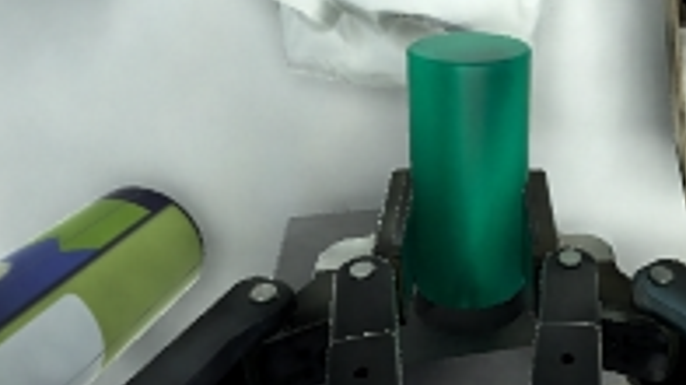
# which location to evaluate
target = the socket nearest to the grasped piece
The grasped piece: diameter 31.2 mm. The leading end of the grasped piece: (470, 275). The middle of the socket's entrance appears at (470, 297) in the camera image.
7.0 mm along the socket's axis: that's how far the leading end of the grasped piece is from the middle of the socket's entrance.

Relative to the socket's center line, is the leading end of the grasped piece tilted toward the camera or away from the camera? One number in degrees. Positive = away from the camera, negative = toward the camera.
0
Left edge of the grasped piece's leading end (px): (413, 277)
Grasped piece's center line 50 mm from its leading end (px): (469, 107)
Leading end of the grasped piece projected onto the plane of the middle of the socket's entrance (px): (470, 296)
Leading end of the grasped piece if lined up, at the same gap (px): (470, 275)
